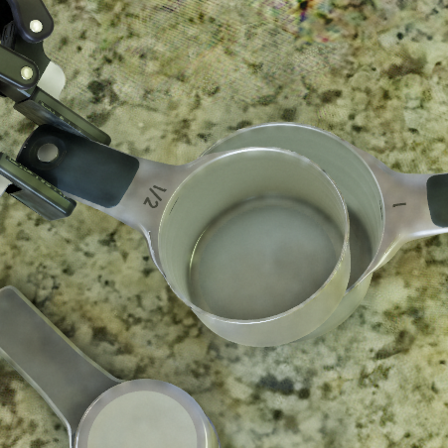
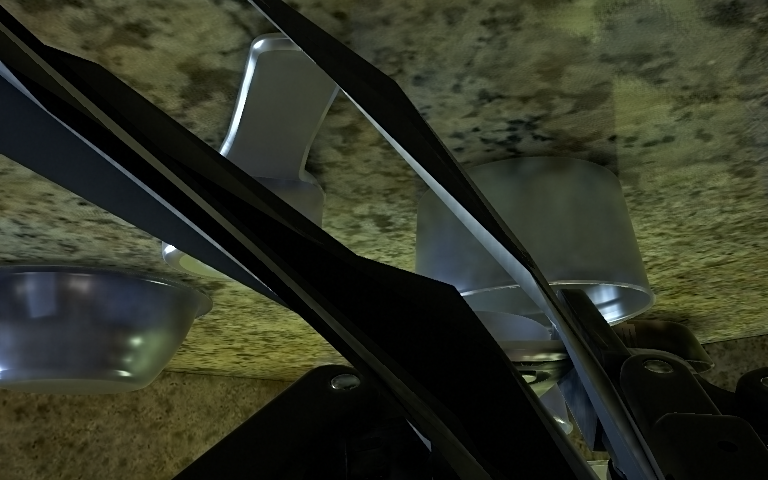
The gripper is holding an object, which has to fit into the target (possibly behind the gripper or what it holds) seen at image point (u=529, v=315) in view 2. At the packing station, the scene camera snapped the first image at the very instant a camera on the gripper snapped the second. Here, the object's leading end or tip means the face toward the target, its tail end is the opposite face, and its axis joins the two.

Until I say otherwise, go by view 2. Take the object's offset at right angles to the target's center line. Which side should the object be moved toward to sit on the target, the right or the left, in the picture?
right
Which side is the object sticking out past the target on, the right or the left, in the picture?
left
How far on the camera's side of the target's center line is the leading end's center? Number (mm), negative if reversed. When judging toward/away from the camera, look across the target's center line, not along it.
-2.5
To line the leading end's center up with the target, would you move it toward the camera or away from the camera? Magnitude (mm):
Toward, 2.5 mm
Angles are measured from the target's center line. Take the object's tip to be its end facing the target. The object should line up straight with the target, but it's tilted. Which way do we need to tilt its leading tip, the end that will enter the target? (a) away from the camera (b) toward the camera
b
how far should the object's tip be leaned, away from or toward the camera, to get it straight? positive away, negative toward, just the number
-7°
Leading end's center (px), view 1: (267, 269)
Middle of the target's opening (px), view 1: (278, 215)
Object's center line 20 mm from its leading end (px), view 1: (258, 248)
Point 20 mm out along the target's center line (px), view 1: (276, 194)
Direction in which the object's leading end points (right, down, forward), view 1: [0.19, 0.47, 0.86]
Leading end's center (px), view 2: (459, 339)
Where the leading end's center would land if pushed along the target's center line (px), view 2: (458, 322)
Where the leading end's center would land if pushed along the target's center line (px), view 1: (268, 275)
